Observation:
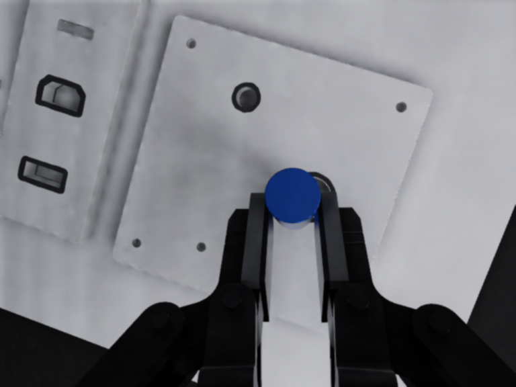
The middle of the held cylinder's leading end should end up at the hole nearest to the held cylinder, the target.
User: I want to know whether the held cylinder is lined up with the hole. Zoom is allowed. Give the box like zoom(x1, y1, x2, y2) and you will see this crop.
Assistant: zoom(180, 120, 350, 290)
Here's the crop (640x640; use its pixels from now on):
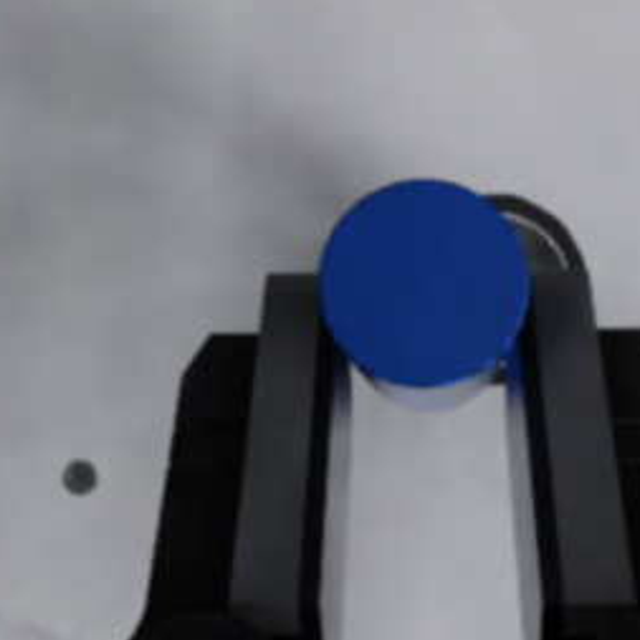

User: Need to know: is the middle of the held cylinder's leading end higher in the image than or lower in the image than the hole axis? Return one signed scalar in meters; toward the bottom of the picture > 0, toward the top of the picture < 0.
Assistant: 0.004

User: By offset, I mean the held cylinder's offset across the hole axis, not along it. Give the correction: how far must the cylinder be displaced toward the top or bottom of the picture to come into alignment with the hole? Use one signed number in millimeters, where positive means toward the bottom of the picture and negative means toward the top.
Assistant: -4 mm

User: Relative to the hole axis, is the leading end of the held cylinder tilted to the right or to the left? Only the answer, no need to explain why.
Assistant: Left

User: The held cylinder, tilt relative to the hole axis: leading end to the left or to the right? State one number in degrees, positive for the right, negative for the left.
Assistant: -2

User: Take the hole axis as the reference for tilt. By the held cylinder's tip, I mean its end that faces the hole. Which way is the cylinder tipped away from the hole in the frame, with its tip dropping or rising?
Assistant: dropping

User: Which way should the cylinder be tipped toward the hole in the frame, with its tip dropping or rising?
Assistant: rising

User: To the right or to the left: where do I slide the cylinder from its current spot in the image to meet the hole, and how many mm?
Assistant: To the right, 6 mm
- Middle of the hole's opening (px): (490, 289)
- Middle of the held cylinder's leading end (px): (429, 337)
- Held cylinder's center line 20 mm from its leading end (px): (427, 319)
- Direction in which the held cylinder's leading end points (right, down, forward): [0.09, 0.12, 0.99]
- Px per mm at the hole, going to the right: 9.1
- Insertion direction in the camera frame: [0.14, -0.10, 0.99]
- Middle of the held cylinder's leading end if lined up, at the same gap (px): (489, 299)
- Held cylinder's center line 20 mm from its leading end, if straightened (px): (418, 367)
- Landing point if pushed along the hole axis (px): (433, 325)
